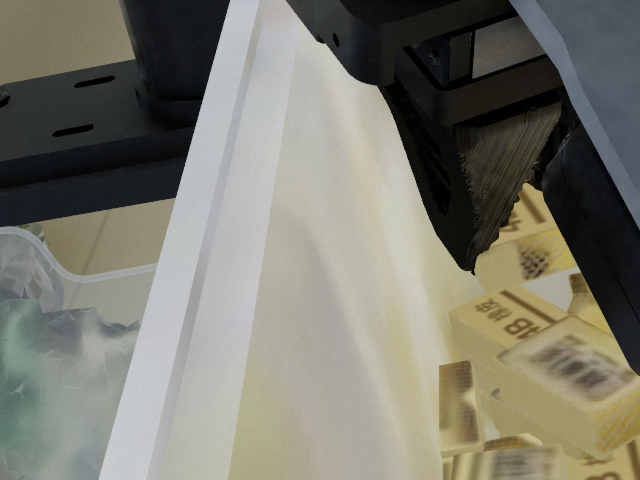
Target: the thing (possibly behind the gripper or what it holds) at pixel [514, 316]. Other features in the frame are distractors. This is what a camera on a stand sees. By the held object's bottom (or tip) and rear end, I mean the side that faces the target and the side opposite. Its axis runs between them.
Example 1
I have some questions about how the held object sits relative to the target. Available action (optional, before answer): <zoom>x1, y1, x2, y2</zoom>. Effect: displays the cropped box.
<zoom>350, 180, 640, 470</zoom>
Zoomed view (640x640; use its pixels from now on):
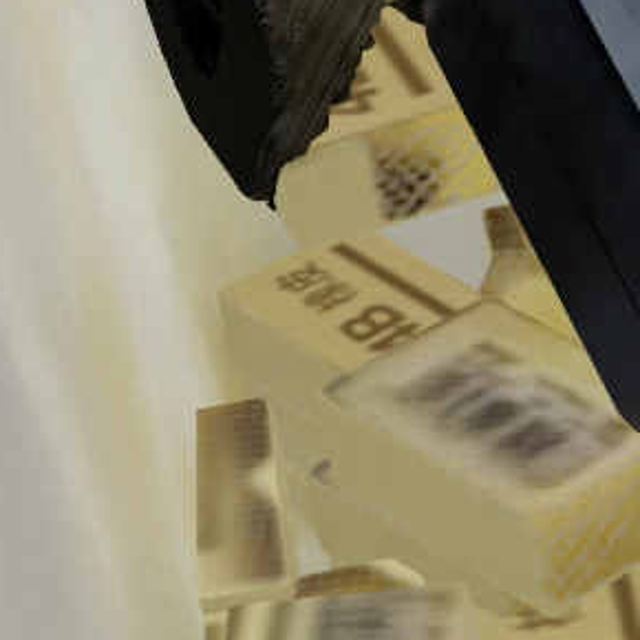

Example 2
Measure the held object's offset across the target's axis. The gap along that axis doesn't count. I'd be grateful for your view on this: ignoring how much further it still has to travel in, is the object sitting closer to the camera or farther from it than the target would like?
farther

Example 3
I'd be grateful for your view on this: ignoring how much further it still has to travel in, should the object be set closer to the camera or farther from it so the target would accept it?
closer

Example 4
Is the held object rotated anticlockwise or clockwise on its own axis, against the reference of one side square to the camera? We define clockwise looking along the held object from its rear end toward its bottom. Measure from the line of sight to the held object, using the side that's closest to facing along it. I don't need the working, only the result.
Anticlockwise

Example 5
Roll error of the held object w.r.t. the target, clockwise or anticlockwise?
Clockwise

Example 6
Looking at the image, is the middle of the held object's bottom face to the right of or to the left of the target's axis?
Right
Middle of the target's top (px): (362, 300)
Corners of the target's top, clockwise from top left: (210, 290), (356, 214), (520, 311), (368, 393)
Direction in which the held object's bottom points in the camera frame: [0.23, 0.85, 0.48]
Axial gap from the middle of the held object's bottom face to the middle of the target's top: 15.5 mm
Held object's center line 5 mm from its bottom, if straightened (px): (346, 106)
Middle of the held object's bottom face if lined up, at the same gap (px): (335, 168)
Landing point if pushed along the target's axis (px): (381, 281)
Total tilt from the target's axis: 1°
